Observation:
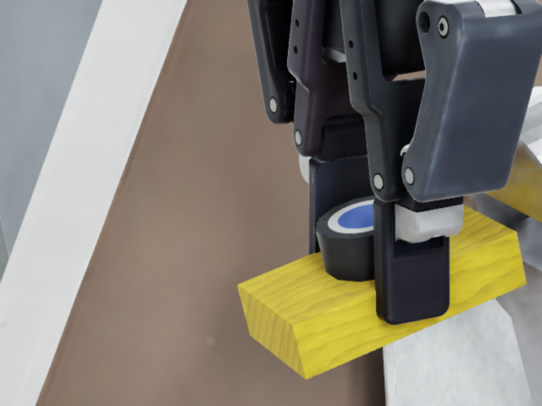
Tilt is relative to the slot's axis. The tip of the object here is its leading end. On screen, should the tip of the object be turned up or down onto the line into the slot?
up

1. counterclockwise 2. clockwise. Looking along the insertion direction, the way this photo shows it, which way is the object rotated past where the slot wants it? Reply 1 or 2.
1

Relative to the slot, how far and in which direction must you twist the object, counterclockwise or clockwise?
Twist it 2.6° clockwise.

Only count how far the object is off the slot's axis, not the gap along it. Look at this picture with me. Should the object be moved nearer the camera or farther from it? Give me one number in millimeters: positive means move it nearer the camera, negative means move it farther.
+5.9 mm

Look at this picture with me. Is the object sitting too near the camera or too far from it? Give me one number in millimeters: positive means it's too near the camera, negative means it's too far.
-5.9 mm
